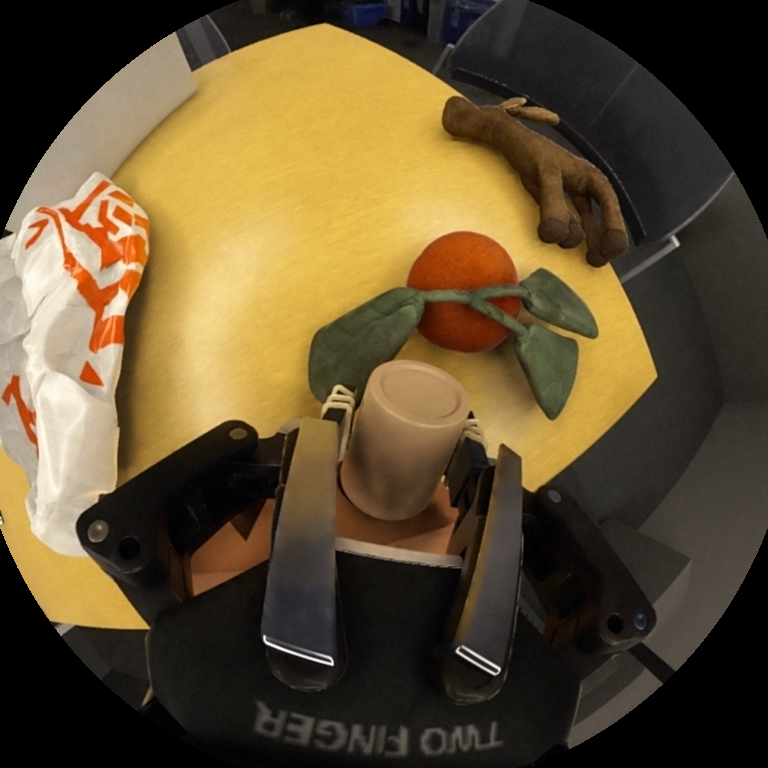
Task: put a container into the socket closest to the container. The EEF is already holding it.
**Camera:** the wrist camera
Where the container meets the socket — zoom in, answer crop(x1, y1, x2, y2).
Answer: crop(240, 290, 550, 600)
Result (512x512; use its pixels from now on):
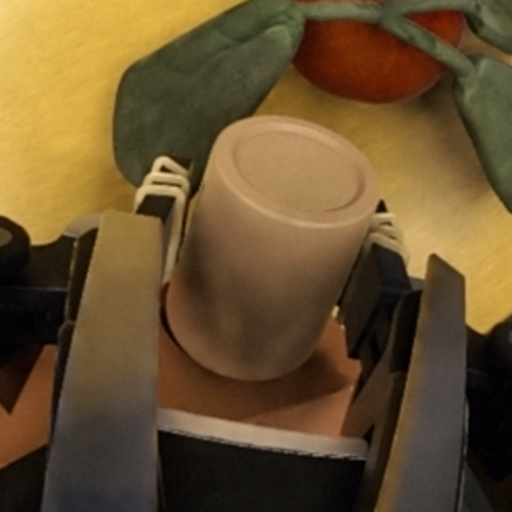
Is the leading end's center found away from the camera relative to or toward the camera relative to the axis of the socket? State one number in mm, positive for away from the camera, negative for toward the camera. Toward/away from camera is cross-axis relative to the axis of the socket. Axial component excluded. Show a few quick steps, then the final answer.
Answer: Leading end at (245,309), socket at (233,312)
Gap along the axis ≈ 7.5 mm
Pushed straight in, it lands at (239,326)
Its miss has a component of 12.0 px toward the camera
Scale that way ≈ 2.37 px/mm
Offset = 12.0 / 2.37 = 5.1 mm
Answer: -5.1
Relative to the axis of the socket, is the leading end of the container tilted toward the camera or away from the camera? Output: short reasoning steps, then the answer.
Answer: Leading end at (245,309)
50 mm back along its center line: (295,176)
If it were straight, that would be at (296,157)
The difference has a component of 16.1 px toward the camera
At about 2.0 px/mm, that's 16.1 / 2.0 = 8.0 mm
Its rear end leans asin(8.0 / 50) = 9° that way, so its leading end points away from the camera
Answer: away
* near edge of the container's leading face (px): (223,375)
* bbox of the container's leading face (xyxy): [166, 250, 320, 380]
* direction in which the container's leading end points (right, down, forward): [-0.20, 0.79, 0.59]
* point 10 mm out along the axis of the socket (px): (241,289)
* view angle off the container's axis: 36°
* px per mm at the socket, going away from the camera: 2.3
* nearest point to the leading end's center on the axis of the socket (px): (239,295)
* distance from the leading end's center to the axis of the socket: 6.0 mm
